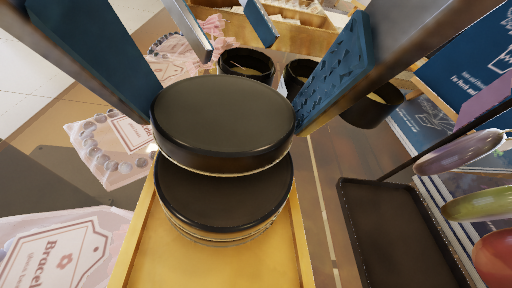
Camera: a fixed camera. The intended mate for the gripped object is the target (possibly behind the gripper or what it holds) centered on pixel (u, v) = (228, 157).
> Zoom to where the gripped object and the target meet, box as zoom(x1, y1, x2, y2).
zoom(70, 28, 330, 288)
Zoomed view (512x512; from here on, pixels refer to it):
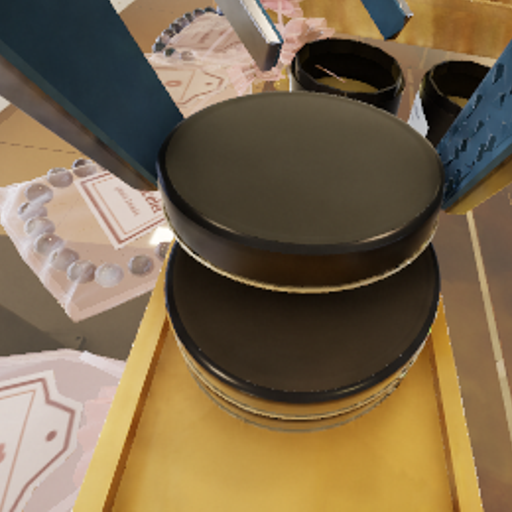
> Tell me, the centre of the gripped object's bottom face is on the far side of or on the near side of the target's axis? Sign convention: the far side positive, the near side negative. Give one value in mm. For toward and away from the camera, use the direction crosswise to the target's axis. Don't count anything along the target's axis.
17.3
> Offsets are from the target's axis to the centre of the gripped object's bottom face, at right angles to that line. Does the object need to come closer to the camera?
Yes.
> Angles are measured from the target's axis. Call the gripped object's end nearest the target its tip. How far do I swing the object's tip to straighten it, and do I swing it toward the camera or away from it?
8°, away from the camera
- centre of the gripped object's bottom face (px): (310, 183)
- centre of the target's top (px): (312, 255)
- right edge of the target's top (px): (440, 261)
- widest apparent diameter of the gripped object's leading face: 277 px
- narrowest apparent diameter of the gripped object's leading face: 173 px
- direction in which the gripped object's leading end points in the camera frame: [-0.14, 0.71, 0.69]
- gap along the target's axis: 7.0 mm
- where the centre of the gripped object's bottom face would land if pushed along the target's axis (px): (309, 201)
